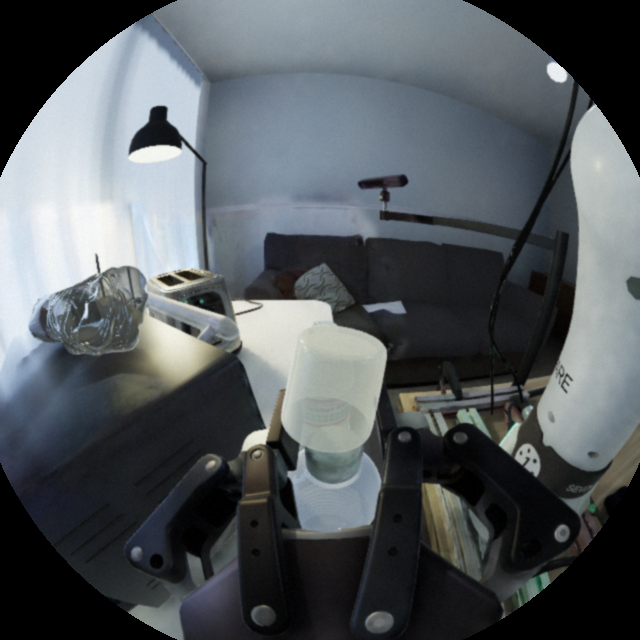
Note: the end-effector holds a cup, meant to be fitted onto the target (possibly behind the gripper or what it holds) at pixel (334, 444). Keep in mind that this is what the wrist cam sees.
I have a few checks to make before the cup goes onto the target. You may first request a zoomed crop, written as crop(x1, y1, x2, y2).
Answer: crop(220, 320, 410, 510)
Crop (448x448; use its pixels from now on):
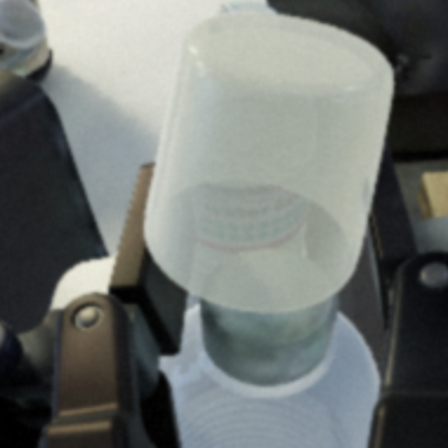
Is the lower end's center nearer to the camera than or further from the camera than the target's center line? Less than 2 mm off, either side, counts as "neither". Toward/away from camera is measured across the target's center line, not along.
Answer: Further
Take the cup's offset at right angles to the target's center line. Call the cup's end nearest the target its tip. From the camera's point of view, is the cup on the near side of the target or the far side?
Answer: The far side.
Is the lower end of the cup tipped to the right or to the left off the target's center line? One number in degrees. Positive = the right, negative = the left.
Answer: -8
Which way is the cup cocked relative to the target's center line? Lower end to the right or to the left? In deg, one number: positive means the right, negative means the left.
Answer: -8
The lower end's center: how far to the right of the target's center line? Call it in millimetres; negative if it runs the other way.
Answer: -4
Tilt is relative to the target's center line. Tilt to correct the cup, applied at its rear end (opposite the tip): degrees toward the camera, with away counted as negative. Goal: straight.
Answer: 8°
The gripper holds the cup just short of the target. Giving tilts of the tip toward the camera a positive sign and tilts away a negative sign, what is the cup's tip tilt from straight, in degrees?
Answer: +8°
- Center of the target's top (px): (269, 294)
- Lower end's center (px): (252, 236)
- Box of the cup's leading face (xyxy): [144, 177, 356, 314]
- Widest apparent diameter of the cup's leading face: 214 px
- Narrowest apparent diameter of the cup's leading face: 133 px
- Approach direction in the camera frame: [-0.01, 0.91, 0.41]
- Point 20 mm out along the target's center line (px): (274, 226)
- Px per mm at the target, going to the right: 5.2
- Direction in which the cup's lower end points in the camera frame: [-0.15, 0.95, 0.27]
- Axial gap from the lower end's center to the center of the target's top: 13 mm
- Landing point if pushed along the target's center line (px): (250, 278)
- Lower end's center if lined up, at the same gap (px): (272, 252)
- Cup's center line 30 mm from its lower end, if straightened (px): (256, 103)
